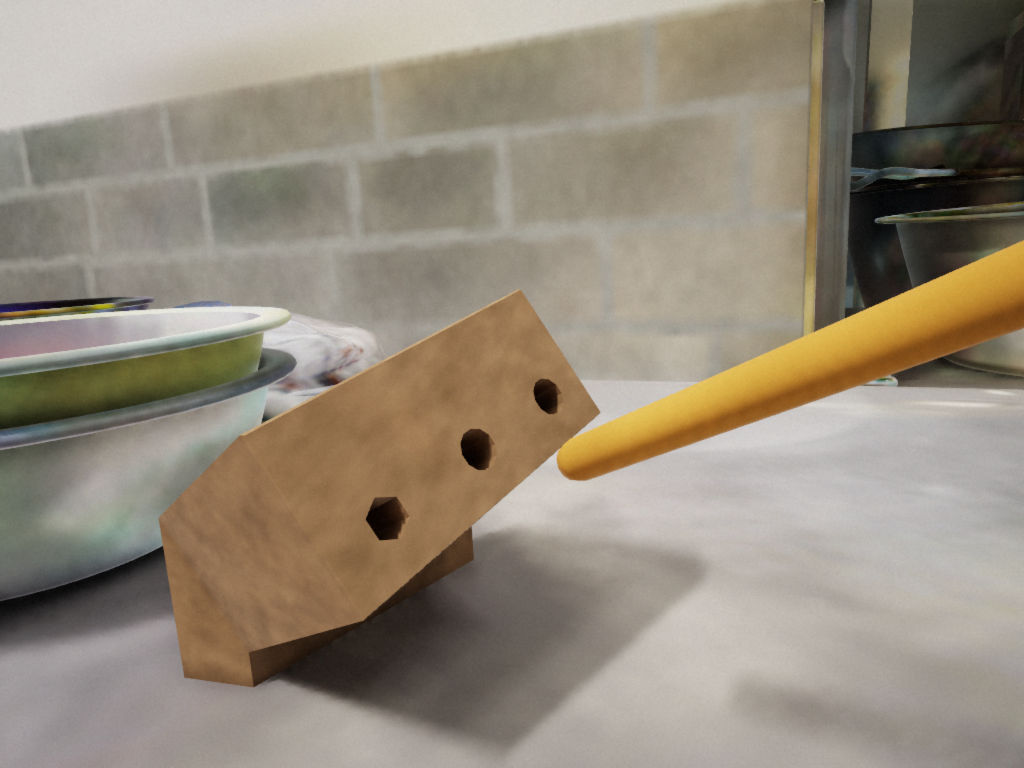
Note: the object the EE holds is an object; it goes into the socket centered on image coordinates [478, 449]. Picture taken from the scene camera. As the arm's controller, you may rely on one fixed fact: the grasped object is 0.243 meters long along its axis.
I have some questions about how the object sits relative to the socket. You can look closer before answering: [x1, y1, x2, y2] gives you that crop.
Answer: [410, 260, 760, 610]
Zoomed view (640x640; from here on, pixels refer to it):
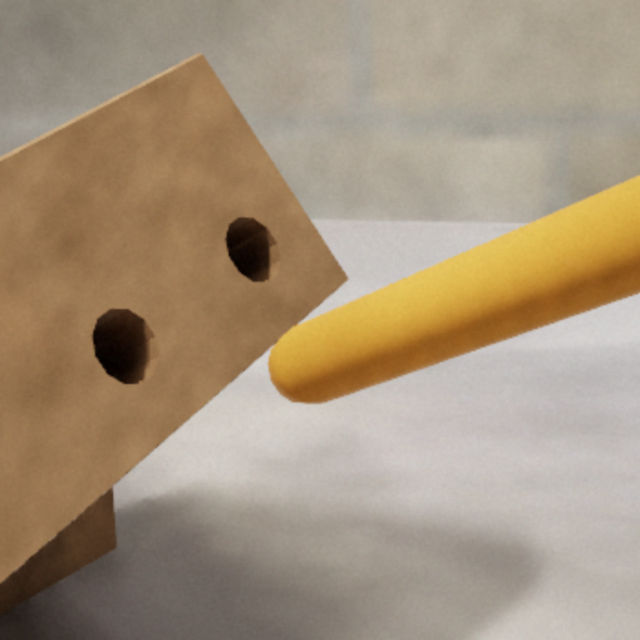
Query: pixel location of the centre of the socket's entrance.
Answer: x=126, y=346
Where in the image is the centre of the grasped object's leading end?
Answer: x=292, y=371
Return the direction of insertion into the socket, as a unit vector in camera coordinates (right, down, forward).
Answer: [-0.60, 0.37, 0.71]
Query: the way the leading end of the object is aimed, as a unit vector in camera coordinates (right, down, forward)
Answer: [-0.60, 0.34, 0.72]
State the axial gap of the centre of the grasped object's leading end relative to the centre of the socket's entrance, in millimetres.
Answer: 23.3 mm
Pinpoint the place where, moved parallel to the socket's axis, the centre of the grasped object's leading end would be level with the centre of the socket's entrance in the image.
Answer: x=130, y=441
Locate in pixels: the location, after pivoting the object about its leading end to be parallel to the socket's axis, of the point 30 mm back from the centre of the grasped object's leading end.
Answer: x=597, y=237
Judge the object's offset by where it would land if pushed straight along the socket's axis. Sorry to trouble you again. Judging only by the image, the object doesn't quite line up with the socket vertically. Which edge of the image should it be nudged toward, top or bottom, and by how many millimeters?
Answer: Top, 8.5 mm
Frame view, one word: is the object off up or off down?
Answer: down
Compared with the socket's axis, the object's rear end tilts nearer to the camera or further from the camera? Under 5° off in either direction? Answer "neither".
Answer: neither
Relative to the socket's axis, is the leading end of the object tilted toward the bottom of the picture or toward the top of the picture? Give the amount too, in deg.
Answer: up, 1°
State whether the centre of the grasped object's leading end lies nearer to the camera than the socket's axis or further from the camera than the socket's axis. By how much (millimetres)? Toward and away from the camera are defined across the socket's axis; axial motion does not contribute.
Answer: nearer, 4.6 mm
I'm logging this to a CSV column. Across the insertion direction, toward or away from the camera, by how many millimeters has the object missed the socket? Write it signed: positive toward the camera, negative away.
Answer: 4.6
